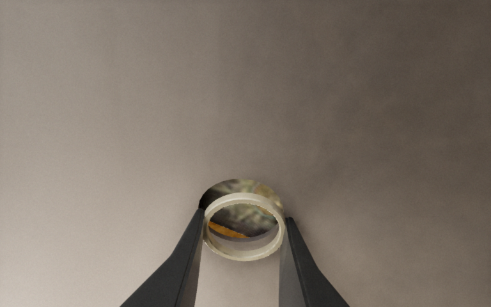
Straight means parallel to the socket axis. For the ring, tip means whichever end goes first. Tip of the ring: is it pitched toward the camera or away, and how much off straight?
Away, 2°
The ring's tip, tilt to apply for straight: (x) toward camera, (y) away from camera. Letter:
x
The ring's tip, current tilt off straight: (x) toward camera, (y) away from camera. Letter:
y
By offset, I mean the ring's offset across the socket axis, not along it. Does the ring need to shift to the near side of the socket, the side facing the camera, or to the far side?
near
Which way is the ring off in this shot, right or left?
It's off to the right.
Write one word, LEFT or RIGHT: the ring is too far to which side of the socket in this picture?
RIGHT
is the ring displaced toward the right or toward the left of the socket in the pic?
toward the right
